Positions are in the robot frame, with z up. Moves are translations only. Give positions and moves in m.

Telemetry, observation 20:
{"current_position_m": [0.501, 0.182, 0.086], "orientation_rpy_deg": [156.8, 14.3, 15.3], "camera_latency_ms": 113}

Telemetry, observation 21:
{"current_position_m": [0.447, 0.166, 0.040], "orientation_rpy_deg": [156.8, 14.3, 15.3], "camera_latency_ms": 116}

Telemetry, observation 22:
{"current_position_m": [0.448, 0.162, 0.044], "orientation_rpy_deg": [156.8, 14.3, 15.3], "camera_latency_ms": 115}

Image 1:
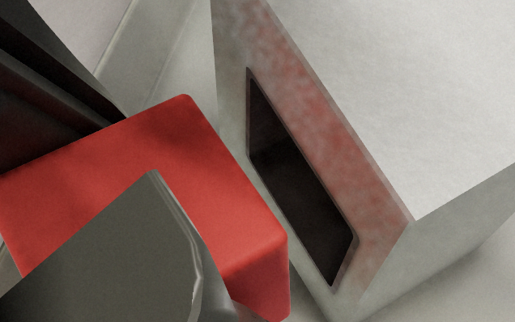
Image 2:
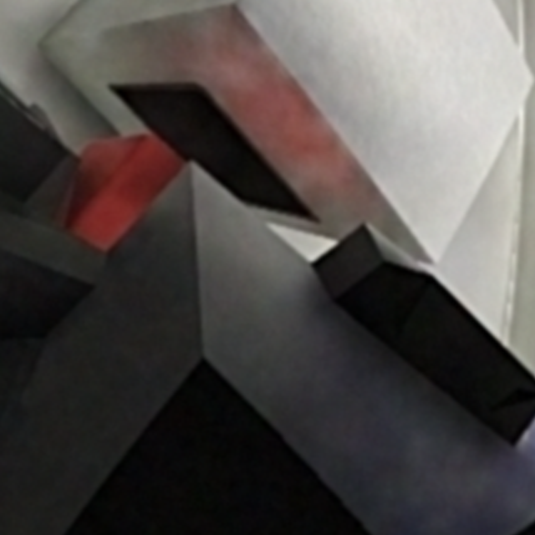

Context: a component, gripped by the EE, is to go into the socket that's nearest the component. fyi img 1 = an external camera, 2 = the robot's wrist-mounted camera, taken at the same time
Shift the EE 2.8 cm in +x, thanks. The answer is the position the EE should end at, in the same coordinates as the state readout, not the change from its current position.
[0.476, 0.162, 0.044]
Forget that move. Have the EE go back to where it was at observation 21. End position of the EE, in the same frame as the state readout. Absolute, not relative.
[0.447, 0.166, 0.040]
